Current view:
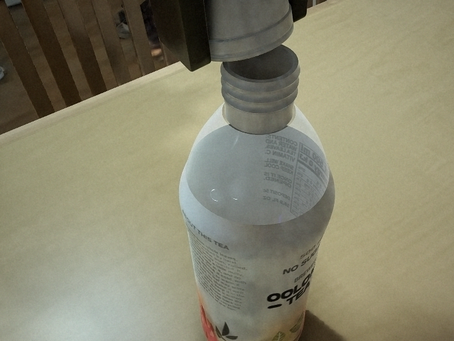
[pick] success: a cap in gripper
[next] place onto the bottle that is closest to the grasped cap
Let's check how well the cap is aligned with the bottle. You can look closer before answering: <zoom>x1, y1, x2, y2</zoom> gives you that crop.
<zoom>150, 0, 340, 190</zoom>
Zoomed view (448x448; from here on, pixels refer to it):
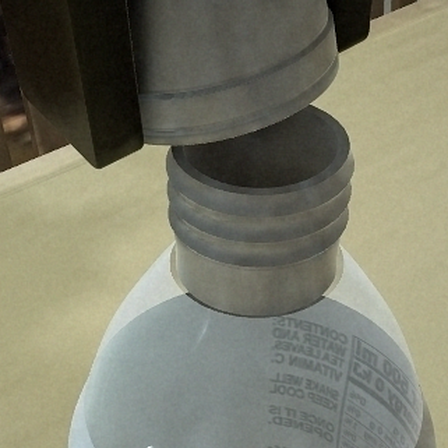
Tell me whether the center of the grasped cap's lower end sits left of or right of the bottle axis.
Left
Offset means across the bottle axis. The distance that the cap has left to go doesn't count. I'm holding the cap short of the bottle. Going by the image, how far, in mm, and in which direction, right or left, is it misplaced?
5.8 mm, left
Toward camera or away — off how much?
1.4 mm away from the camera.
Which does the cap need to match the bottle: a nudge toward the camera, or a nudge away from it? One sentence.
It needs a nudge toward the camera.
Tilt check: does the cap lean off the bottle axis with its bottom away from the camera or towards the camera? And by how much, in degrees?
6° towards
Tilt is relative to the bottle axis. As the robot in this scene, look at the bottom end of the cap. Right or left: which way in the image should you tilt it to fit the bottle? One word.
left
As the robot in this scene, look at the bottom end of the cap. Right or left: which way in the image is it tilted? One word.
right
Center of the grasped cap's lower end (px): (218, 87)
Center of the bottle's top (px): (259, 142)
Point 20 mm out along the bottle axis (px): (264, 3)
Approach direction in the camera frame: [0.03, 0.68, 0.73]
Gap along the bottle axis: 7.7 mm
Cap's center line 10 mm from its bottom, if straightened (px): (218, 16)
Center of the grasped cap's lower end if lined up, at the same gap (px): (261, 92)
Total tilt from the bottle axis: 13°
